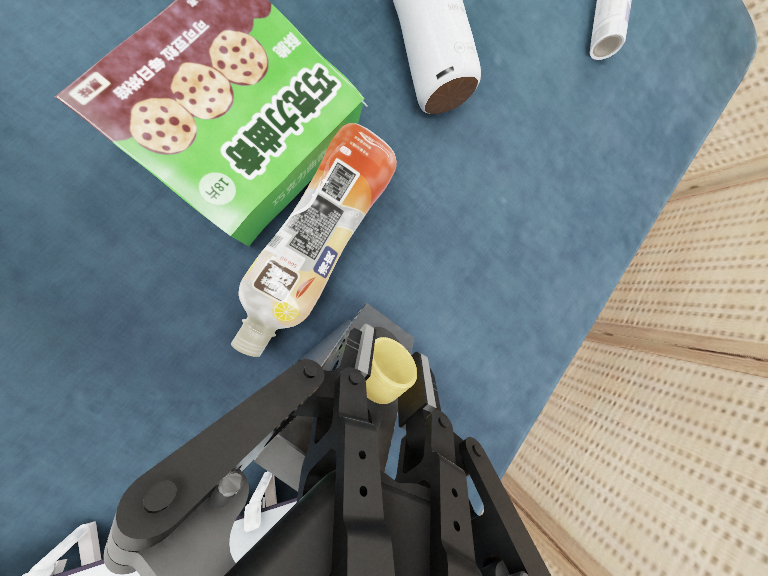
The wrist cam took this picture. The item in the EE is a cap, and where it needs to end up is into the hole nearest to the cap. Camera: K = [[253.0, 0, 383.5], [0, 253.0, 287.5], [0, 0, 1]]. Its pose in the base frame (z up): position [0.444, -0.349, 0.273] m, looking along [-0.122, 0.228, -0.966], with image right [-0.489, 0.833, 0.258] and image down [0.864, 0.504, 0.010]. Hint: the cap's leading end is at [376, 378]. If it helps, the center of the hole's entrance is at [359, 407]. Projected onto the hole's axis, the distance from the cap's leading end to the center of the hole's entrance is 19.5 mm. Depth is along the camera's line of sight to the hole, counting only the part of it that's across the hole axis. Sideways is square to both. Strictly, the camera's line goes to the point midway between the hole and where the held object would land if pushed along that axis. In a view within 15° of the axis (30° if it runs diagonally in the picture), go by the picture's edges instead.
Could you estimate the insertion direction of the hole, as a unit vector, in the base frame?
[0.83, 0.00, -0.55]
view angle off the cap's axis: 46°
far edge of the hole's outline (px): [373, 393]
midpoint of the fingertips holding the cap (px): [387, 357]

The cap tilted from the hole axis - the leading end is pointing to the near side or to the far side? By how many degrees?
far side, 3°

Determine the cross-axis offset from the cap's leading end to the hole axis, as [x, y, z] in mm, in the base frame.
[3.6, 1.7, 5.3]

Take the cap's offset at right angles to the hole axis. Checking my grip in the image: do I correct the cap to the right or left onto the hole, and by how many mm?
Right, 4.7 mm

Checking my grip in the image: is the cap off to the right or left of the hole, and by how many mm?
Left, 4.7 mm
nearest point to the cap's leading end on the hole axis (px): [377, 389]

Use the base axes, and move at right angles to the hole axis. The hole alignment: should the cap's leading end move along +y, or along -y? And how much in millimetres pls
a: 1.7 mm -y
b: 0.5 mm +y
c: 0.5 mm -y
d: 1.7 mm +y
d
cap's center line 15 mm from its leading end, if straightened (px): [390, 363]
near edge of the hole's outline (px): [343, 424]
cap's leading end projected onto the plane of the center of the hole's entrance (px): [358, 396]

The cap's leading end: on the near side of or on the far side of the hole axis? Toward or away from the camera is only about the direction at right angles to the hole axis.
far side

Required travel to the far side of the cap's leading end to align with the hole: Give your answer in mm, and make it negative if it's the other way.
-4.7

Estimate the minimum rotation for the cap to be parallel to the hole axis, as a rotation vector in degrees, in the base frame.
[0, -3, 0]
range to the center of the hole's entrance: 16.4 cm
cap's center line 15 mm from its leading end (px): [390, 364]
